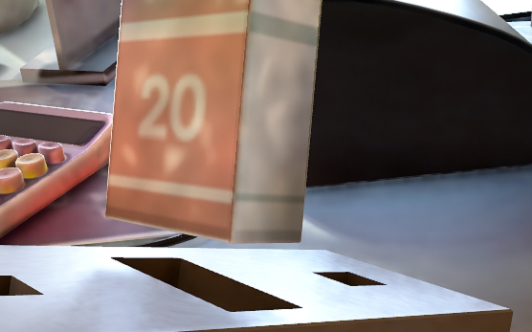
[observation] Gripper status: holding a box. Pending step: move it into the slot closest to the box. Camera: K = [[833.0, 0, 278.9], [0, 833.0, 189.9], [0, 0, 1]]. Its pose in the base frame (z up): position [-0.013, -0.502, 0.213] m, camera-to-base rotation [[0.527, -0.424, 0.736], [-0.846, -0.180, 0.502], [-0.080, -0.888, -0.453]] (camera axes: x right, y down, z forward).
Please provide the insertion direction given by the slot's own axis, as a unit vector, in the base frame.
[-0.44, 0.00, -0.90]
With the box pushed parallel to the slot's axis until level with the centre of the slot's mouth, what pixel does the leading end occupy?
(189, 281)
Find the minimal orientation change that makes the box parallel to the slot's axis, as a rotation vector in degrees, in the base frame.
[5, 0, -2]
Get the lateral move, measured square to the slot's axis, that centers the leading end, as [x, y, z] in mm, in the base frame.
[3.4, -1.1, -1.7]
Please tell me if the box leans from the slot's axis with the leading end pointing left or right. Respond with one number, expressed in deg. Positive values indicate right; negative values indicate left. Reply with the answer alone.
4
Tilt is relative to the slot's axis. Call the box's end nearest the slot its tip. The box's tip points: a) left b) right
b
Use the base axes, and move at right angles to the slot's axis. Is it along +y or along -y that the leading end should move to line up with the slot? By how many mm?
-y, 1.1 mm
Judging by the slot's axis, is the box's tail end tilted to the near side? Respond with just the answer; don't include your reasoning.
no
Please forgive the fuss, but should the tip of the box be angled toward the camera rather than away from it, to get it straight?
No
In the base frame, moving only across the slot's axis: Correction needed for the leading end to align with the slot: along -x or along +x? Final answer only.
+x
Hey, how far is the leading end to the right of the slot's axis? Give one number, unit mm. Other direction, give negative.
-3.1
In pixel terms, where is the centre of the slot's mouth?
(201, 281)
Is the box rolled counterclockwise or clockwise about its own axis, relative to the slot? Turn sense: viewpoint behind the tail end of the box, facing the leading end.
counterclockwise
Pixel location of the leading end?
(197, 229)
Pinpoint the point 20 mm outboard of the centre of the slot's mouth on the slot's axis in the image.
(212, 207)
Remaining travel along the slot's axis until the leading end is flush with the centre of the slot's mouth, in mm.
14.0 mm
